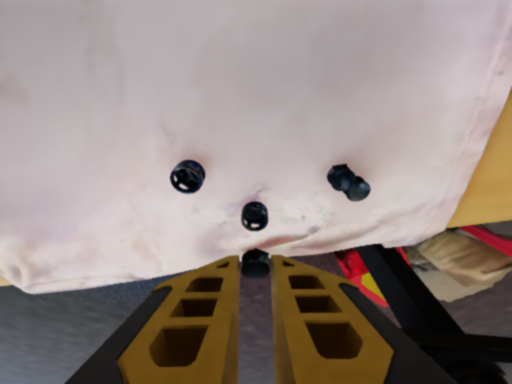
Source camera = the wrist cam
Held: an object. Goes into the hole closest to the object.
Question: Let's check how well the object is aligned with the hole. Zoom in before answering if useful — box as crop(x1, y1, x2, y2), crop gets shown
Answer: crop(220, 210, 320, 310)
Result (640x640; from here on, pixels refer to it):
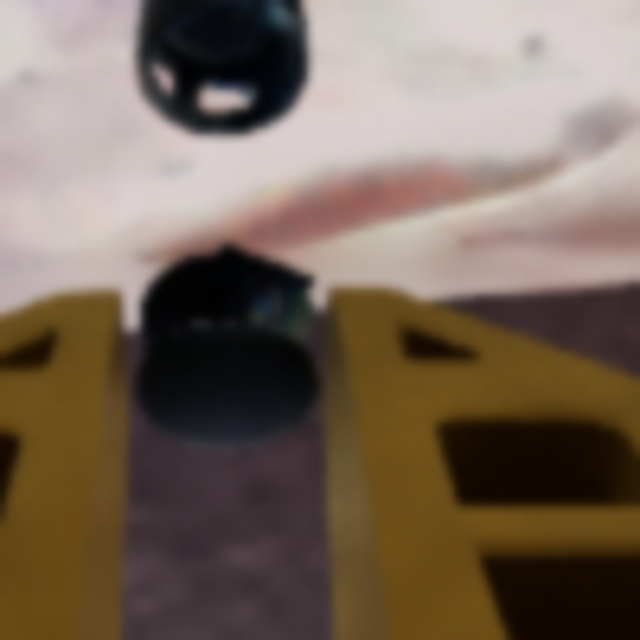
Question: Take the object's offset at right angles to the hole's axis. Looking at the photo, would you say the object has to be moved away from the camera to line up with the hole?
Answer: No
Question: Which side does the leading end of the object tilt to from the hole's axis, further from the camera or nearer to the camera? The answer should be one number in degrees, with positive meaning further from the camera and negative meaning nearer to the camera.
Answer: -1
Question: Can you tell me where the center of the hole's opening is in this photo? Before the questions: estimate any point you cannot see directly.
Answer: (222, 75)
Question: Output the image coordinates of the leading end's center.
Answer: (226, 308)
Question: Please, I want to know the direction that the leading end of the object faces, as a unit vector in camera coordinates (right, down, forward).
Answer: [-0.01, -0.53, 0.85]
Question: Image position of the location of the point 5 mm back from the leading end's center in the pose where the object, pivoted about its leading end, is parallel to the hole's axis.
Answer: (226, 364)
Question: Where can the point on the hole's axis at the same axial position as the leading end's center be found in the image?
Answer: (223, 293)
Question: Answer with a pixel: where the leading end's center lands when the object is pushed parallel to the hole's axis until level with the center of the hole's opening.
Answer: (224, 89)
